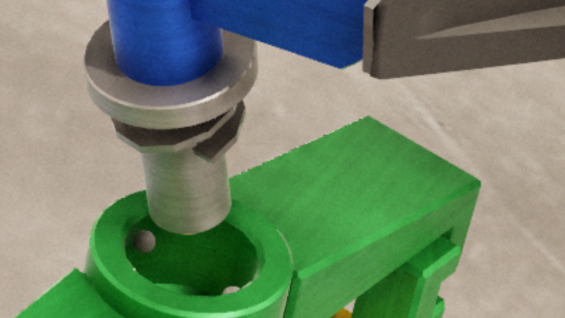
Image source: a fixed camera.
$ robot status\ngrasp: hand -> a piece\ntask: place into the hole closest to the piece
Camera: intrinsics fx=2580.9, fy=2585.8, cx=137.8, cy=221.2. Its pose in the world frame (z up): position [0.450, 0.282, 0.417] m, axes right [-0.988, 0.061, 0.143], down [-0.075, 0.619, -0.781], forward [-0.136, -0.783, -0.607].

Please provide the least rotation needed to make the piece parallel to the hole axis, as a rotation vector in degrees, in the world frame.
[4, -15, 0]
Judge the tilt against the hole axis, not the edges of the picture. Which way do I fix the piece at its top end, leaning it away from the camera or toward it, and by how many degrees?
Away from the camera, 7°
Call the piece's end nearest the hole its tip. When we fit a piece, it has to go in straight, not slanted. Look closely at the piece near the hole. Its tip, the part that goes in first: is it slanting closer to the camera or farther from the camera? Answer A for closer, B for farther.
B
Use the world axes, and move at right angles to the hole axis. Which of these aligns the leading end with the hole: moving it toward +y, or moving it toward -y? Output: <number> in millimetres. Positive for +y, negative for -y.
+3.1
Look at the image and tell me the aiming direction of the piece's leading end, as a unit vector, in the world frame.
[-0.26, -0.07, -0.96]
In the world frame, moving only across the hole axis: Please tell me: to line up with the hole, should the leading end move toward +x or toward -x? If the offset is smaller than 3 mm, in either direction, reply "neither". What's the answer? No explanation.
neither
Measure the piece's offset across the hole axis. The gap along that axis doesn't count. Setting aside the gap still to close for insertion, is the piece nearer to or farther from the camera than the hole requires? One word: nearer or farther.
farther
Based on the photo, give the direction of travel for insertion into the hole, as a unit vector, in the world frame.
[0.00, 0.00, -1.00]
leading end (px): [191, 213]
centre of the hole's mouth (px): [192, 248]
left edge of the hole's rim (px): [124, 235]
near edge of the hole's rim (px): [184, 291]
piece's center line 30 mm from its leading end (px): [169, 52]
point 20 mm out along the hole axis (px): [214, 138]
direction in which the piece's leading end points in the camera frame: [0.11, 0.73, 0.68]
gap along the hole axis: 4.1 mm
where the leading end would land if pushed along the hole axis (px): [186, 235]
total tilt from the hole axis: 16°
